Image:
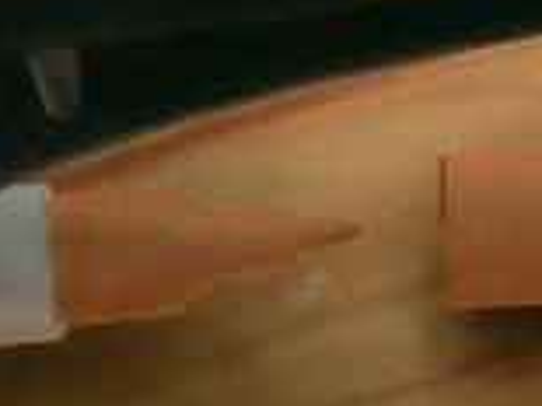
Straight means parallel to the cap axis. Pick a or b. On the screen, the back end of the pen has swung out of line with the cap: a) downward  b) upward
a
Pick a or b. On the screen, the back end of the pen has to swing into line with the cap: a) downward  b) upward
b
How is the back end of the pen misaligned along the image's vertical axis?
Tilted down
